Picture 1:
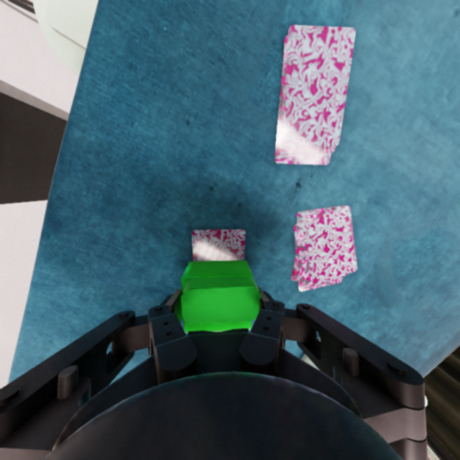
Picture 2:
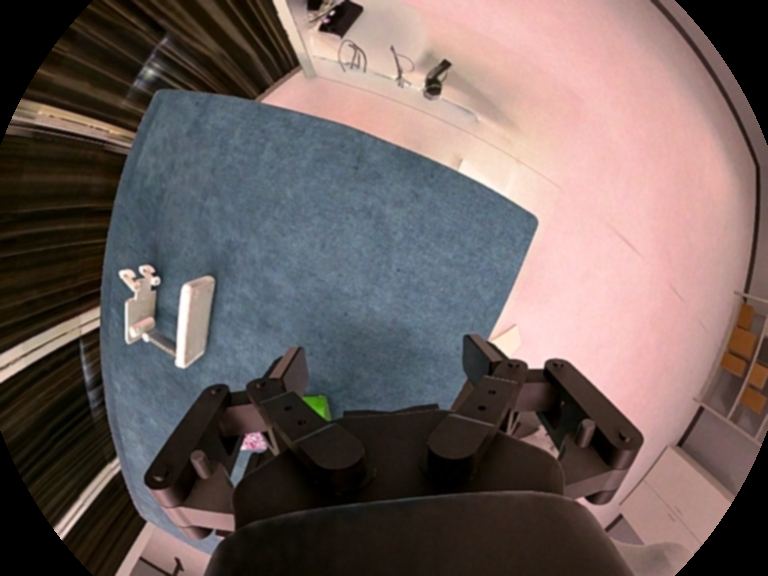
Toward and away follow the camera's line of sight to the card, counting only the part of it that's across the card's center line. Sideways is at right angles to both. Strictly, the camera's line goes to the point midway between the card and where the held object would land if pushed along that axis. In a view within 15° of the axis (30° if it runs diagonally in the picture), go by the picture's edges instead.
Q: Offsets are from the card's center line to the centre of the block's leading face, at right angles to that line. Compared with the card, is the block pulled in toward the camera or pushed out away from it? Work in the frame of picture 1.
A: Pushed out
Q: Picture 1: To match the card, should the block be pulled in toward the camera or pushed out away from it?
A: Pulled in
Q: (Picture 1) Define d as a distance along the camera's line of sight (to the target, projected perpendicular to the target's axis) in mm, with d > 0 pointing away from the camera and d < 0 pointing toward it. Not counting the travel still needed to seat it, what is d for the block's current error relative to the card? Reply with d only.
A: 20.4
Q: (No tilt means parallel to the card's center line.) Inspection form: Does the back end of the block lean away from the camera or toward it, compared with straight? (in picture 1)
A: The back end leans 6° toward the camera.
